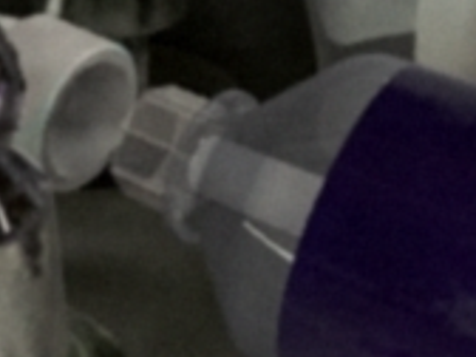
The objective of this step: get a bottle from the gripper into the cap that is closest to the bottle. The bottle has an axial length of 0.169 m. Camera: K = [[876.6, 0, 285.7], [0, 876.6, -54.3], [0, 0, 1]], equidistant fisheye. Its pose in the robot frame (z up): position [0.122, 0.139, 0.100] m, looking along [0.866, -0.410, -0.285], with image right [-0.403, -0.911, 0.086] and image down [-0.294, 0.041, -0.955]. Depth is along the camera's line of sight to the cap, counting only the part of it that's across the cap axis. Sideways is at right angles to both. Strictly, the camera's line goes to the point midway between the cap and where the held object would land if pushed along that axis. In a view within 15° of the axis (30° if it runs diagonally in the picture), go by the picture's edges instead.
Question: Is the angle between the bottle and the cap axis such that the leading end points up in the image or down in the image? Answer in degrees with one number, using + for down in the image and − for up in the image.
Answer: 1

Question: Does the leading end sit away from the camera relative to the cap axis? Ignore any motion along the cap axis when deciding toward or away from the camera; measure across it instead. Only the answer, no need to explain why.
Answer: Yes

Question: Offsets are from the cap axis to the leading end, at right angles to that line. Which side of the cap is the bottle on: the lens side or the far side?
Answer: the far side
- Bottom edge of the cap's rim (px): [63, 176]

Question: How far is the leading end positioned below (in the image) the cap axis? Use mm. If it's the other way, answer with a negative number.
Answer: -1.1
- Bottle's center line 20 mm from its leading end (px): [256, 186]

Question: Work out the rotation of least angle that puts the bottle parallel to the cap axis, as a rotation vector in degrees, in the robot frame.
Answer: [1, -2, 1]
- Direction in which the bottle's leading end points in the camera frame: [-0.86, -0.23, 0.46]
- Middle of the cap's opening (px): [90, 119]
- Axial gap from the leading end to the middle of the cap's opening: 9.5 mm

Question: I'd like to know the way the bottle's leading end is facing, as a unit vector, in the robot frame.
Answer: [0.81, 0.58, 0.02]

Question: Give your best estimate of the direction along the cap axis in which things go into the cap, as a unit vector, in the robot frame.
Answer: [0.80, 0.60, 0.05]
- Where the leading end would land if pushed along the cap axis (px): [101, 117]
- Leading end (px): [148, 139]

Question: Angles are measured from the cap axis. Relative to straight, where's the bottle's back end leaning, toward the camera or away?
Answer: It's leaning toward the camera.
